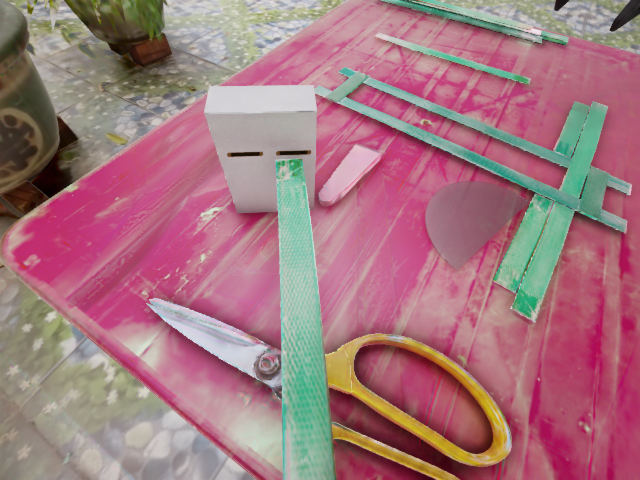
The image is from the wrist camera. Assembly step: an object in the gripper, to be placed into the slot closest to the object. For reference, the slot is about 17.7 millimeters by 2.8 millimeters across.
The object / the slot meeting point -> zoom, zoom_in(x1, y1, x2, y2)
zoom_in(200, 90, 340, 230)
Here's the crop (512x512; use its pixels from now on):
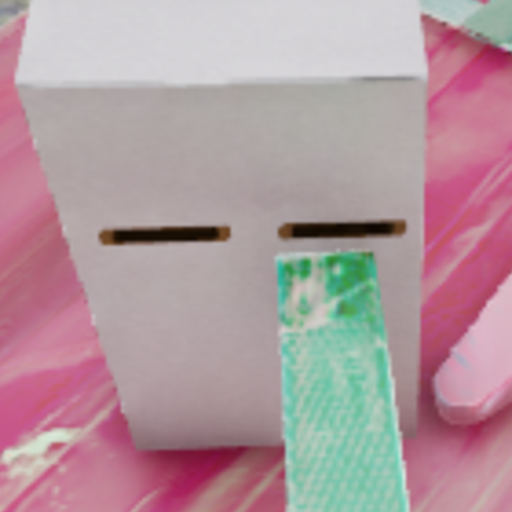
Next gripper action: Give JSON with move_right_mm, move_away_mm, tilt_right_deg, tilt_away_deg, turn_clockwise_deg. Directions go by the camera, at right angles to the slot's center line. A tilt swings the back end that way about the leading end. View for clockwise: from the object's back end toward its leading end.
{"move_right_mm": 3.0, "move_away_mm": 5.9, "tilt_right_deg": 0, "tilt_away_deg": 4, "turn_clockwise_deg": 2}
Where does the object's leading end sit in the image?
(325, 254)
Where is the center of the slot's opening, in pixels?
(342, 229)
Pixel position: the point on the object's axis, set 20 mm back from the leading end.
(329, 342)
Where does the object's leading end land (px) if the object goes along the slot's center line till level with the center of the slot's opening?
(323, 201)
